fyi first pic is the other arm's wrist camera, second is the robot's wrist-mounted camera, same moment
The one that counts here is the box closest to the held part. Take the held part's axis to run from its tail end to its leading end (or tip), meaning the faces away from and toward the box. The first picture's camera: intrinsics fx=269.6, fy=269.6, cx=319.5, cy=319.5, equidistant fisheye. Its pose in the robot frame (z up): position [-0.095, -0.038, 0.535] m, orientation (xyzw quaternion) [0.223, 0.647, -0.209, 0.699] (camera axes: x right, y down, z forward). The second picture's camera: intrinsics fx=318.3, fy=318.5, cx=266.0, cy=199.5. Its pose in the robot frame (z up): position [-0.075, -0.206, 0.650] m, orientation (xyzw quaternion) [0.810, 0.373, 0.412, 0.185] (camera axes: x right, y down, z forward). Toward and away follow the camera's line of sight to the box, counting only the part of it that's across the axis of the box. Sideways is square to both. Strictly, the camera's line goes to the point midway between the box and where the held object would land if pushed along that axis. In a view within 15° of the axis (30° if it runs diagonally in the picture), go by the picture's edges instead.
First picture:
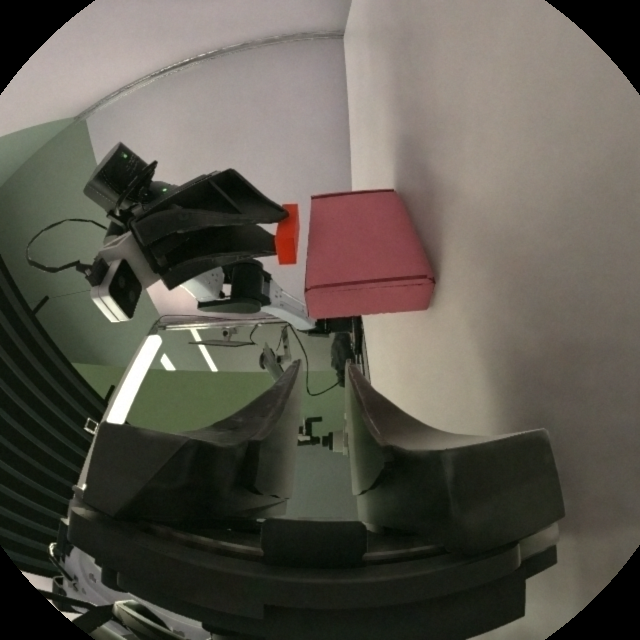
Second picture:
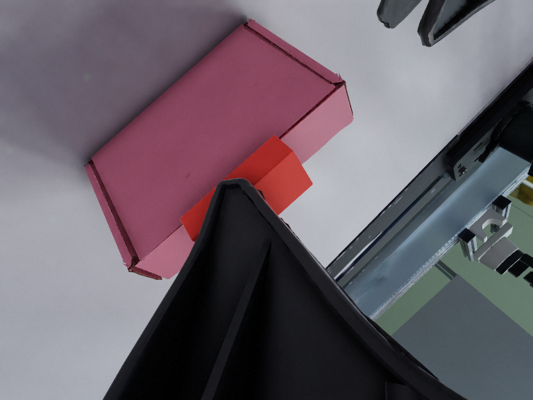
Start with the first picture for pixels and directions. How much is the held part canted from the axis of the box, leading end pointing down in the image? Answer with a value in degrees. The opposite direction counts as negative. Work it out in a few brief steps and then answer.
Leading end at (297, 232)
10 mm back along its center line: (284, 232)
If it were straight, that would be at (284, 233)
The difference has a component of 0.5 px up in the image
At about 1.25 px/mm, that's 0.5 / 1.25 = 0.4 mm
Its tail end leans asin(0.4 / 10) = 2° that way, so its leading end points down in the image
Answer: 2
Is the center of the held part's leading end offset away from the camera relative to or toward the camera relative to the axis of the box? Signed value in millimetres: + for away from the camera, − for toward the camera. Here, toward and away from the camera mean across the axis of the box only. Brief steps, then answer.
The first picture: leading end at (297, 232), box at (309, 246)
The second picture: leading end at (241, 191), box at (251, 187)
Let g be the gap along the axis, d the offset away from the first picture's camera, and s the offset downward in the first picture
s ≈ -12.5 mm
In the first picture it looks 9.1 mm out along the axis: 1.0 g - 0.09 d = 9.1
In the second picture it looks -4.2 mm across the axis (right is positive): -0.8 d + 0.6 s = -4.2
Solving: g = 8.7 mm, d = -4.1 mm
Answer: -4.1
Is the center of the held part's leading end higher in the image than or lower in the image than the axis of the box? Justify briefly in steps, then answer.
Leading end at (297, 232), box at (309, 246)
Gap along the axis ≈ 8.7 mm
Pushed straight on, it lands at (308, 231)
Its miss has a component of 15.6 px up in the image
Scale that way ≈ 1.25 px/mm
Offset = 15.6 / 1.25 = 12.5 mm
Answer: higher
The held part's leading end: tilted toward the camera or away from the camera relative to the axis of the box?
away
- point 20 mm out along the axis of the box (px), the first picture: (285, 248)
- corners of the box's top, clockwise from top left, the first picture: (310, 197), (313, 219), (308, 318), (304, 293)
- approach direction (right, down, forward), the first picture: [1.00, -0.04, -0.06]
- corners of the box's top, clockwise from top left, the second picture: (132, 267), (344, 79), (354, 117), (169, 281)
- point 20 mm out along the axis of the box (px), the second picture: (274, 214)
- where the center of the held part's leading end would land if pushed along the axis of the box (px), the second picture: (232, 179)
